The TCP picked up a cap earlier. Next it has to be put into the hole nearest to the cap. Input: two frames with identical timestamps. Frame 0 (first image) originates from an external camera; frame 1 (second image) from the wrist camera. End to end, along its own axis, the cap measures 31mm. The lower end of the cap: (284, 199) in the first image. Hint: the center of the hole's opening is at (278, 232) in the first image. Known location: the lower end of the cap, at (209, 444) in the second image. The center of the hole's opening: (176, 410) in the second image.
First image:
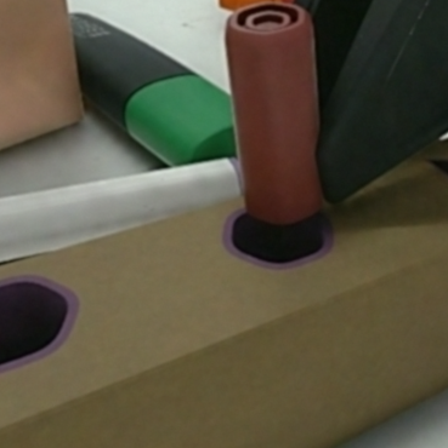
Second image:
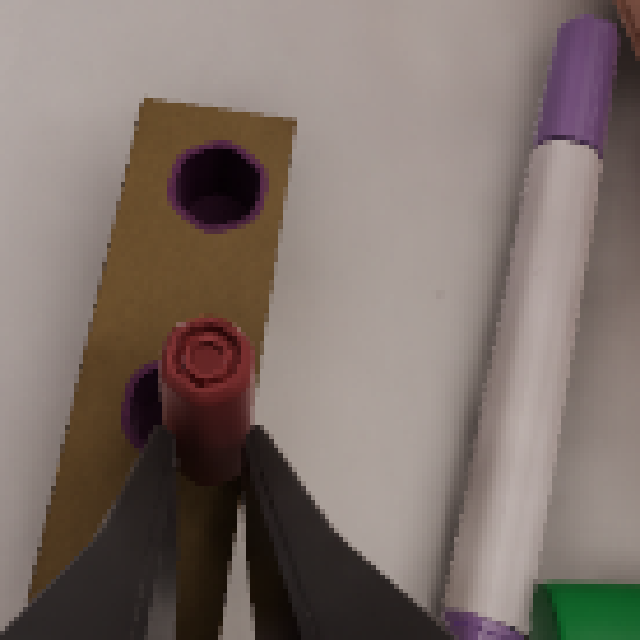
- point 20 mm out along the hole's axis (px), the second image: (172, 372)
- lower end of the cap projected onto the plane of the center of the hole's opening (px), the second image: (209, 445)
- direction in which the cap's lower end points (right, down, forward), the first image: [0.04, 0.80, 0.61]
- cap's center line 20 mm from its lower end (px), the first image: (274, 88)

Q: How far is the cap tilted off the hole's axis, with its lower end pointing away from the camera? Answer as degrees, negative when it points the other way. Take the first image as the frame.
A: 6

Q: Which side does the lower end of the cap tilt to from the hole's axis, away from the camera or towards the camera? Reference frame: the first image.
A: away

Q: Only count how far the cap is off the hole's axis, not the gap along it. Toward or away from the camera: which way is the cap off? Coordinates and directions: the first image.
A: Away from the camera
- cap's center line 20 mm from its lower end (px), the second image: (207, 389)

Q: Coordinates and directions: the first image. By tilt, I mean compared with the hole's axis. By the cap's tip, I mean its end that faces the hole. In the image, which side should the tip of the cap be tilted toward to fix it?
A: Left

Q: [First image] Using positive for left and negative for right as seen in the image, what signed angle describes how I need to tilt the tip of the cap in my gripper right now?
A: 6°
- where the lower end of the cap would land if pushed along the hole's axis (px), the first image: (283, 205)

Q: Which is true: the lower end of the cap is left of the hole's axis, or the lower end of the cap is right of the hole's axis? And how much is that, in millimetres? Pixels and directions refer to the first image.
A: 0.7 mm right
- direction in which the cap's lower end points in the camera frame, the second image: [0.07, 0.58, 0.81]
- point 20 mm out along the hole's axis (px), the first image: (281, 111)

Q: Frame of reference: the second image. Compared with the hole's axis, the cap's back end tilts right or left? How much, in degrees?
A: 0 deg
